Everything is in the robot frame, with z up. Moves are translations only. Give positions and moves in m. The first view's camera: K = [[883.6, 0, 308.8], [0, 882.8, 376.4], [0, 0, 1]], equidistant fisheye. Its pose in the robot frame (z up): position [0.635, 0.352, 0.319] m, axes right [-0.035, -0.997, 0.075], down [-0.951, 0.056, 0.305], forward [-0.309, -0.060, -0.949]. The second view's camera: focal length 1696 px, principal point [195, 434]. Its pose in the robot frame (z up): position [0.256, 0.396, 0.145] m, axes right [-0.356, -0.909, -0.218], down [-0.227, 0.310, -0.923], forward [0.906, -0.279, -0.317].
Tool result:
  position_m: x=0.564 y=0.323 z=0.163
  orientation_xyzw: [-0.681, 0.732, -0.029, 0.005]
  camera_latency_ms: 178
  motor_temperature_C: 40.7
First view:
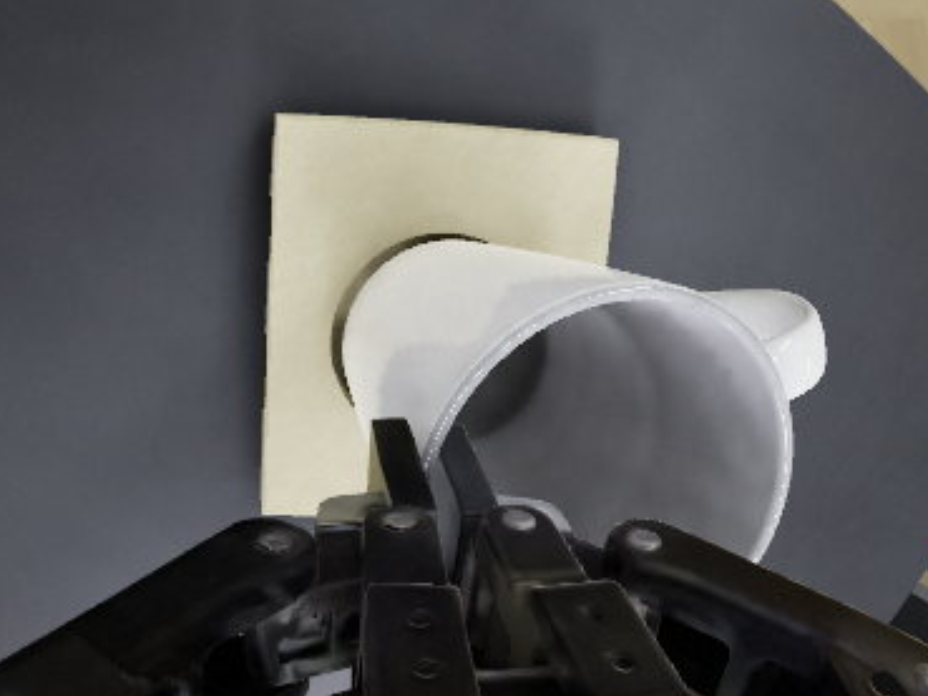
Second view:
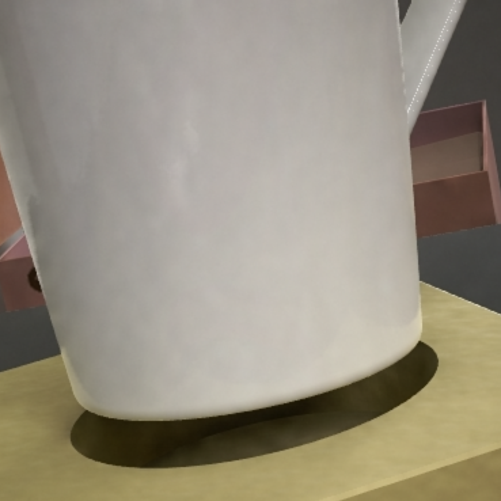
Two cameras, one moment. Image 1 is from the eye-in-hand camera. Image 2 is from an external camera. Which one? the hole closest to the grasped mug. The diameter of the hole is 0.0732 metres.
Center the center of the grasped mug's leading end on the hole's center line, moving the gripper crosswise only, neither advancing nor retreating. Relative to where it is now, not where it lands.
x=-0.001 y=0.001 z=0.000
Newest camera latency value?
178 ms
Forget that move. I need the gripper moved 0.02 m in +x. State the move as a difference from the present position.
x=0.020 y=0.000 z=0.000
